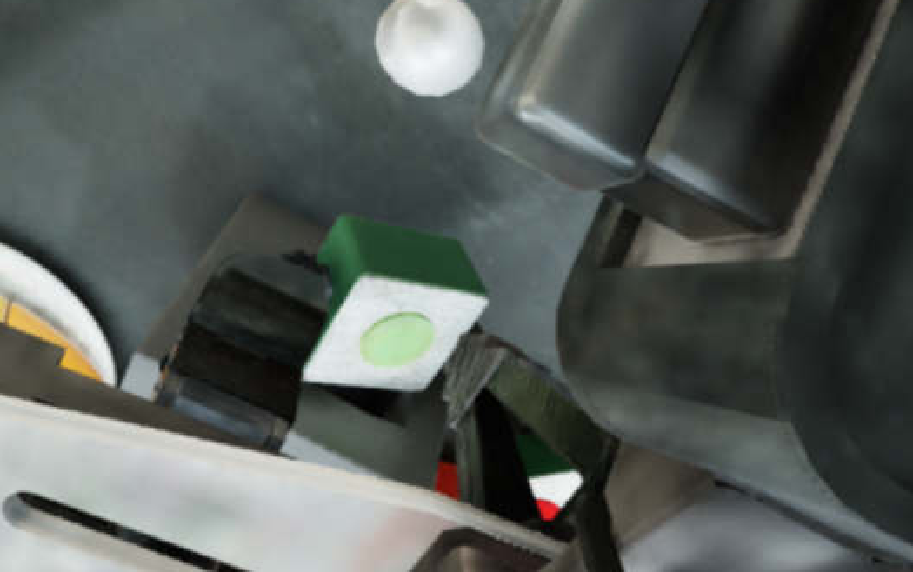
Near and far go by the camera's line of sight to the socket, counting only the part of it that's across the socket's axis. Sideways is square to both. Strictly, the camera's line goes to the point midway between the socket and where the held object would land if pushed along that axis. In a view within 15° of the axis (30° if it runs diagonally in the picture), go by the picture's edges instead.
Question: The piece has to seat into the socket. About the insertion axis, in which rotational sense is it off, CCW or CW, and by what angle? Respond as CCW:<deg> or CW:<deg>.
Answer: CCW:30
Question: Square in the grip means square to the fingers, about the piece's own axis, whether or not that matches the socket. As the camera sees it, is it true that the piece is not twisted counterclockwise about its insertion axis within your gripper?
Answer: No
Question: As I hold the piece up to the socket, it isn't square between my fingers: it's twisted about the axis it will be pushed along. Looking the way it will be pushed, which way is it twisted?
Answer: Counterclockwise
